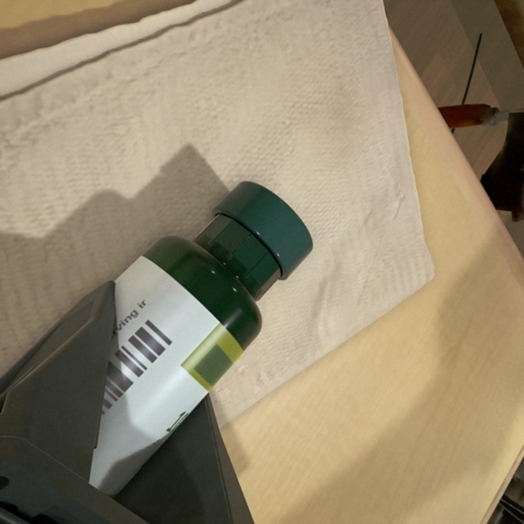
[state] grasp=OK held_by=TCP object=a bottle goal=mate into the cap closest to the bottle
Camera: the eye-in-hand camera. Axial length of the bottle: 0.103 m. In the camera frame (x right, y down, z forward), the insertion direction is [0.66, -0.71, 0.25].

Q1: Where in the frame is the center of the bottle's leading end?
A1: (247, 246)

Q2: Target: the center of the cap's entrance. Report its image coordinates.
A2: (248, 245)

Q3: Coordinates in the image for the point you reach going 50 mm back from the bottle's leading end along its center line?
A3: (151, 347)

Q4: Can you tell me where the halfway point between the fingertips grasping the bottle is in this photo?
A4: (148, 340)

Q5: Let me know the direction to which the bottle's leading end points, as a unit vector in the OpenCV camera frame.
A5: [0.66, -0.71, 0.26]

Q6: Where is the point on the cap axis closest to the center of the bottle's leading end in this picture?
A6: (246, 247)

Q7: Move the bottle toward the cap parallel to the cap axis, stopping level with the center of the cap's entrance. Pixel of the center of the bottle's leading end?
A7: (249, 244)

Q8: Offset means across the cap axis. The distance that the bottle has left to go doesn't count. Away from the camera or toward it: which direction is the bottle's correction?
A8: Away from the camera.

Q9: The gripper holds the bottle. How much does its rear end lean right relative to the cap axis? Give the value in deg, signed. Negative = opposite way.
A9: 0
